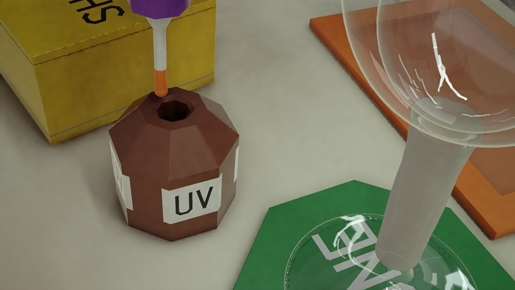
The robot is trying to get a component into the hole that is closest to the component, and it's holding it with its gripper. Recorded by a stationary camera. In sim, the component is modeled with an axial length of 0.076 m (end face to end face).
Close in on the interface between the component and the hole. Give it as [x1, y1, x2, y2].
[90, 10, 240, 160]
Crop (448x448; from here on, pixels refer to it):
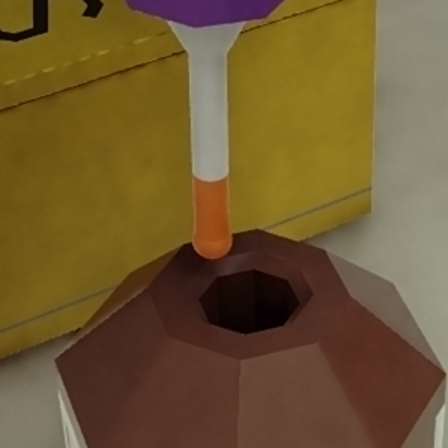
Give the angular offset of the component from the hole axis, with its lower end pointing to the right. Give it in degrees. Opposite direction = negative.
-1
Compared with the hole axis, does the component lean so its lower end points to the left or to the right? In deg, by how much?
1 deg left
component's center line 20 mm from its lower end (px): x=208, y=111
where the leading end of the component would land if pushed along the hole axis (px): x=213, y=273
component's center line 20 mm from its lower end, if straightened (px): x=205, y=113
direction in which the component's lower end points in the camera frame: [-0.09, 0.73, 0.67]
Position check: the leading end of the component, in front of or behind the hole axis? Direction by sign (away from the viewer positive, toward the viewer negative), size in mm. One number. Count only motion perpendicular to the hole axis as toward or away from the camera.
4
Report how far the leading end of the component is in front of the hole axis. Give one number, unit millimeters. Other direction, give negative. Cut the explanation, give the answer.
-4
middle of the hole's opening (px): x=249, y=291
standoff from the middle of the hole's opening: 3 mm
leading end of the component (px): x=212, y=254
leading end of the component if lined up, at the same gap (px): x=248, y=272
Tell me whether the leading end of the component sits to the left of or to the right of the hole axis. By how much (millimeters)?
4 mm left
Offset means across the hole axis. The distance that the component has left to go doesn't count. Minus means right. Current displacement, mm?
4 mm
